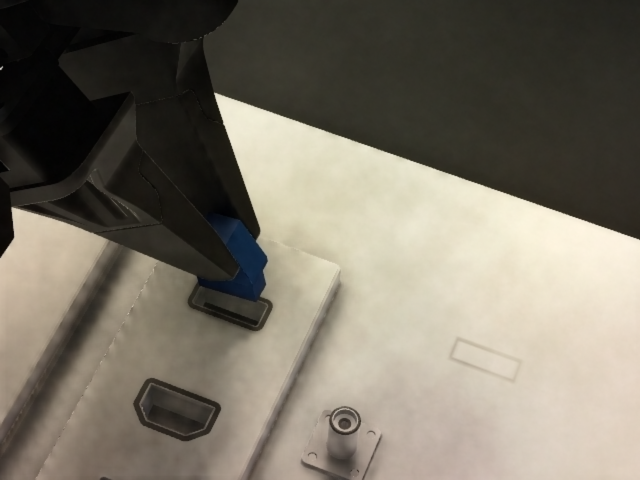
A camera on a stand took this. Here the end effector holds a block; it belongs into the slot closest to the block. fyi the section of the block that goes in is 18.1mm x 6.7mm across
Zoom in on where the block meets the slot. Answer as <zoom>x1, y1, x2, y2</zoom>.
<zoom>180, 200, 330, 350</zoom>
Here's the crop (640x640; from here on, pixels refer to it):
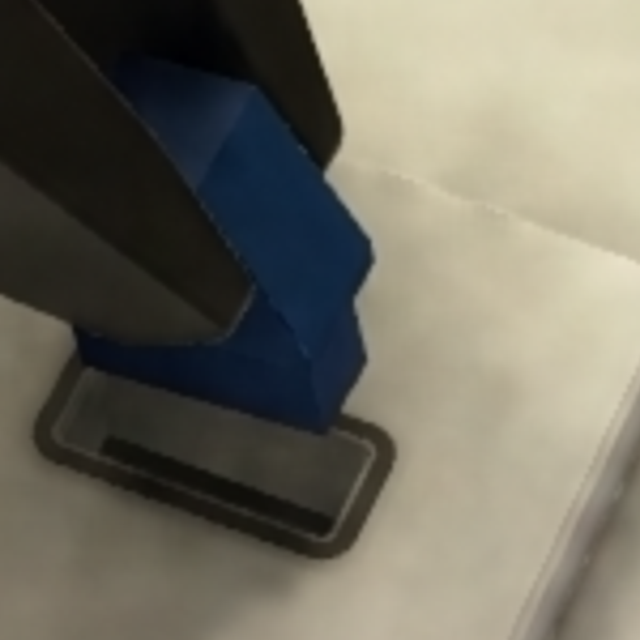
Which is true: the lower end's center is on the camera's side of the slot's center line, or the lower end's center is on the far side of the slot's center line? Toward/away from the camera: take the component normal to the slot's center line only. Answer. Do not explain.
Far side
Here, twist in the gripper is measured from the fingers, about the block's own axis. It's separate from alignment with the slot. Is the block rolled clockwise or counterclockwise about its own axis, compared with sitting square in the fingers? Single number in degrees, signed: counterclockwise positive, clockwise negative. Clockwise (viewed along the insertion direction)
0
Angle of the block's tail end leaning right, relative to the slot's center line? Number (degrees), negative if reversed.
-9
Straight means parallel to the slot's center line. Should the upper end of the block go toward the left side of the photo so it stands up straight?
No
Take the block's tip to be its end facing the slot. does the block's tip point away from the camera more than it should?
no
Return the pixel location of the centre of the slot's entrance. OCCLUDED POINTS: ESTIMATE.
[214, 442]
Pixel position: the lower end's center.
[224, 362]
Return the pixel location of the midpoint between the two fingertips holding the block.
[237, 239]
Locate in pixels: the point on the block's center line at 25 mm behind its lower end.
[160, 125]
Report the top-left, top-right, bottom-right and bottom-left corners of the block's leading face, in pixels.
[126, 289], [368, 359], [325, 437], [81, 365]
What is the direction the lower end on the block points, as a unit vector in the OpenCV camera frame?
[0.12, 0.62, 0.78]
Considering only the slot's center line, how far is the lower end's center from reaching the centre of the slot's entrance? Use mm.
5.2 mm
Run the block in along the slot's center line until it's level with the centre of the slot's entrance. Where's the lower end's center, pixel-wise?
[225, 404]
